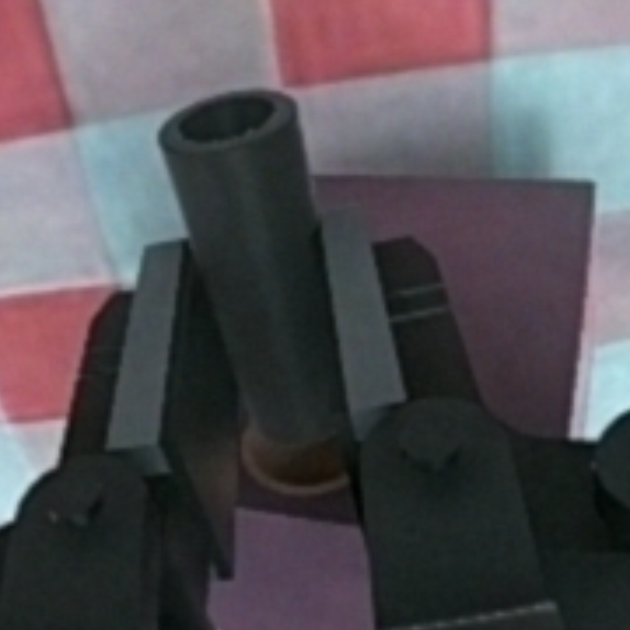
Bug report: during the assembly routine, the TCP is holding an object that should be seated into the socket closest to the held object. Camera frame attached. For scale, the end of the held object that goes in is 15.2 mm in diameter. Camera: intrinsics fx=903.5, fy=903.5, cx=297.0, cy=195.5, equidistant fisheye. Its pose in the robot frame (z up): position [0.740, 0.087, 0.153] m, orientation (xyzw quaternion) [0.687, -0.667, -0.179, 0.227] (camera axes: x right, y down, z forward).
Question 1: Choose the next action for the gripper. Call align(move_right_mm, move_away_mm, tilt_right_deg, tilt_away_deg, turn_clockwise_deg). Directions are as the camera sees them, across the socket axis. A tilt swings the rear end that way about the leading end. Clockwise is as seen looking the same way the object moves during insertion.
align(0.2, 0.1, -1, -5, 0)

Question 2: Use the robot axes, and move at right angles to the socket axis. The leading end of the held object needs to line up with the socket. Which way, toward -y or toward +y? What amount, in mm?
0.2 mm -y

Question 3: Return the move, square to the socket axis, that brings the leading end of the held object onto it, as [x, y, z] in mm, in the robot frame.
[0.0, -0.2, -0.1]

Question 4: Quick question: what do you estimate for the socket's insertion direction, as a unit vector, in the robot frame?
[-0.97, -0.24, 0.00]
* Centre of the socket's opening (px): (311, 437)
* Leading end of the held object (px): (303, 413)
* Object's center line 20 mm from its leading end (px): (272, 296)
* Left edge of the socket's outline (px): (251, 453)
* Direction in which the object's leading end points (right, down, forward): [0.19, 0.86, 0.48]
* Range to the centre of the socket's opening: 12.8 cm
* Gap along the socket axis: 5.4 mm
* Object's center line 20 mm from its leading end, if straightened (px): (272, 305)
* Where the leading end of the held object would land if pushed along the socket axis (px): (310, 438)
